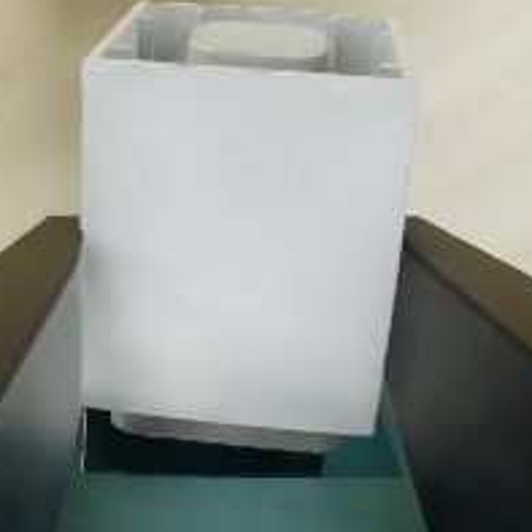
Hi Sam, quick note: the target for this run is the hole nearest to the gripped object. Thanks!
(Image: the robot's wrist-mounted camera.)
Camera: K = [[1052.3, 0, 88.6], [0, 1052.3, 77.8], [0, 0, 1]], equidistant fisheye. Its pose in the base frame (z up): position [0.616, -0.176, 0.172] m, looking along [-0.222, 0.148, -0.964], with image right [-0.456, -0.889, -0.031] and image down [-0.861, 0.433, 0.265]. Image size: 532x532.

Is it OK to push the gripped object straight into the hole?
No. Turn the gripped object 11° counterclockwise, as seen from its tail end. Then push it straight in.
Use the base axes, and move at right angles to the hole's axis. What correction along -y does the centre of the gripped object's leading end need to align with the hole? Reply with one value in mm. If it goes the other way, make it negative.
0
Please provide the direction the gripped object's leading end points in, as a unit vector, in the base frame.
[-0.88, 0.47, 0.01]
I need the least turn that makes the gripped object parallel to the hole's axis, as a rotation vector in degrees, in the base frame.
[0, 0, -2]
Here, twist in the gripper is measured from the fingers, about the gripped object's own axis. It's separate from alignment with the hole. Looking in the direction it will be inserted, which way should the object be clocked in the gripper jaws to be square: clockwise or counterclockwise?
Counterclockwise
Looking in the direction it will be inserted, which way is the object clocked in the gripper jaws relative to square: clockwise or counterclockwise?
Clockwise
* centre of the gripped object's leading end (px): [234, 385]
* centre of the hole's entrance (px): [231, 391]
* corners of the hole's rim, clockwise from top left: [91, 317], [345, 325], [403, 477], [81, 472]
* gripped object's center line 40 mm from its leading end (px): [258, 63]
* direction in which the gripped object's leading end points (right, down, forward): [-0.02, 0.97, 0.26]
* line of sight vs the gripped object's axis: 59°
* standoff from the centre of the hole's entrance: 1 mm
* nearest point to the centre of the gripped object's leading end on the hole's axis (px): [232, 384]
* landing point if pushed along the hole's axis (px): [234, 392]
